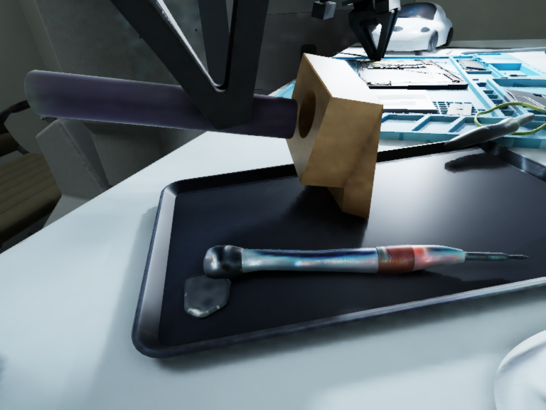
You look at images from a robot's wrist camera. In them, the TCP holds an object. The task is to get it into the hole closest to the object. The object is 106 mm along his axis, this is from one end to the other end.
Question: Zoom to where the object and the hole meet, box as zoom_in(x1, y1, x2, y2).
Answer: zoom_in(180, 10, 420, 250)
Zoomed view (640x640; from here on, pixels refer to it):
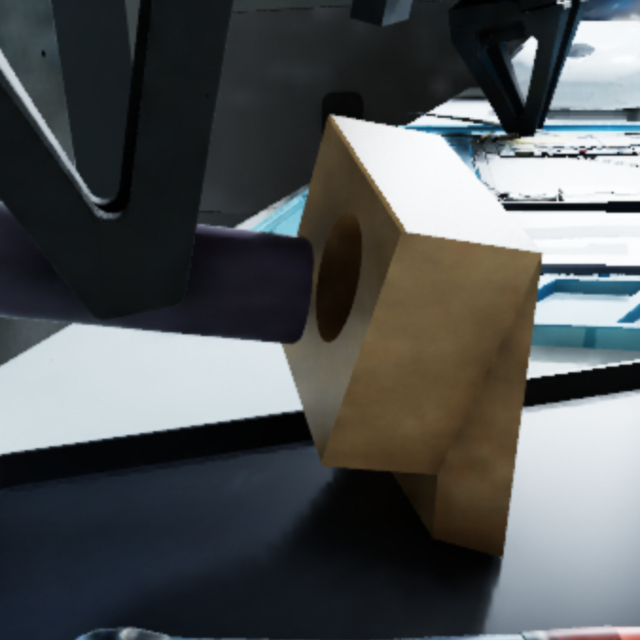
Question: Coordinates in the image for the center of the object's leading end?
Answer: (303, 292)
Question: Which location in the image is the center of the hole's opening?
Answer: (337, 279)
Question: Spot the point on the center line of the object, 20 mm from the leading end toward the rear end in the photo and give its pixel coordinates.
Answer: (184, 281)
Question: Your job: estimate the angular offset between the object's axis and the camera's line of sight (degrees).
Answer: 80
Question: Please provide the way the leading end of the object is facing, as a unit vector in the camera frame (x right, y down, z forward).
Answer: [0.99, 0.06, 0.13]
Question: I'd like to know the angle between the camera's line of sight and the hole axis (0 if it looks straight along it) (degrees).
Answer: 71
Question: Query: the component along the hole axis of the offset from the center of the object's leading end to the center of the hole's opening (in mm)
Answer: 5
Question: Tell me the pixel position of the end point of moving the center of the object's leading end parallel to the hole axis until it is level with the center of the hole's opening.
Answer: (329, 295)
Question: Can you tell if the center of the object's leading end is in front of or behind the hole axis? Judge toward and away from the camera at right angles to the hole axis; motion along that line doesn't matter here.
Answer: Behind
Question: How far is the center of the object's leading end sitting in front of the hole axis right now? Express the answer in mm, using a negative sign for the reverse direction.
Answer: -3
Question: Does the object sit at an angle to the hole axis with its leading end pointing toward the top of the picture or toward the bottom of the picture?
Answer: Up
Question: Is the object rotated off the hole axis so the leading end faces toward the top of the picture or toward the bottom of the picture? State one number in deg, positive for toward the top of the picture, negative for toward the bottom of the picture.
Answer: 2
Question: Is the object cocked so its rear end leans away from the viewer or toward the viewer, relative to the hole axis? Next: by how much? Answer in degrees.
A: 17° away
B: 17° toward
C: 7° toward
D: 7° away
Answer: D
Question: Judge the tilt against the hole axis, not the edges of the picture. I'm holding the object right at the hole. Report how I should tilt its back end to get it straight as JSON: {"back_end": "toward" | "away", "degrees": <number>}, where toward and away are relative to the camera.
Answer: {"back_end": "toward", "degrees": 7}
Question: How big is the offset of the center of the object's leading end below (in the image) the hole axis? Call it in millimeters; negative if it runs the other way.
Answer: 3
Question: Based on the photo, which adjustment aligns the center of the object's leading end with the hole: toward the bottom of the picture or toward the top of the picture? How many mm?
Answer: 3 mm up
